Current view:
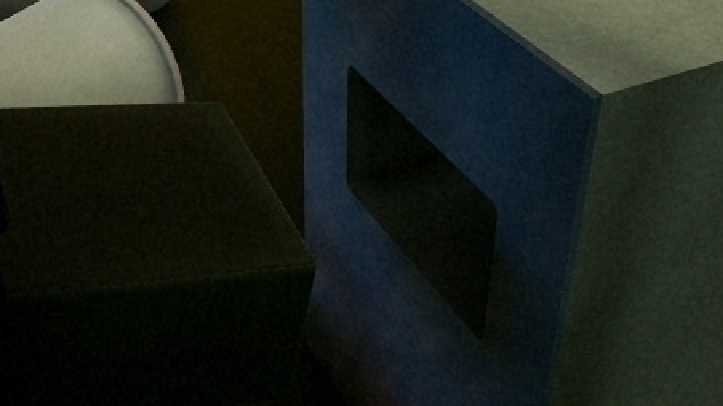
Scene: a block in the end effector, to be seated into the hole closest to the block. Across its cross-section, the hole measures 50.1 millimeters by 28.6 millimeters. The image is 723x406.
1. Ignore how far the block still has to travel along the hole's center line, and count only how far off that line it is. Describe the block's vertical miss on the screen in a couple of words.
Too far up
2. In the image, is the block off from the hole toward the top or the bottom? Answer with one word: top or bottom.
top
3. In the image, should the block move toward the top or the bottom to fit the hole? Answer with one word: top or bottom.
bottom
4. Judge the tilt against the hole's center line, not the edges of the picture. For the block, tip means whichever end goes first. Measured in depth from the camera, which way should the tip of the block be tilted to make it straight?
Toward the camera
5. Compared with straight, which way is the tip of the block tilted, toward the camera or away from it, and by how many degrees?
Away from the camera, 4°
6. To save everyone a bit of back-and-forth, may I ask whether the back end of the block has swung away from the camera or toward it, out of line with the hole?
Toward
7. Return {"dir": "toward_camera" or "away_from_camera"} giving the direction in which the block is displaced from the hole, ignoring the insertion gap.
{"dir": "toward_camera"}
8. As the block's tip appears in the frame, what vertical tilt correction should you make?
Tip tilted up
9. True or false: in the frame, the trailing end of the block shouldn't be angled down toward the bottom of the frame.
False
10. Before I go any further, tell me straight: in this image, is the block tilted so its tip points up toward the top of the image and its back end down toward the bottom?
No
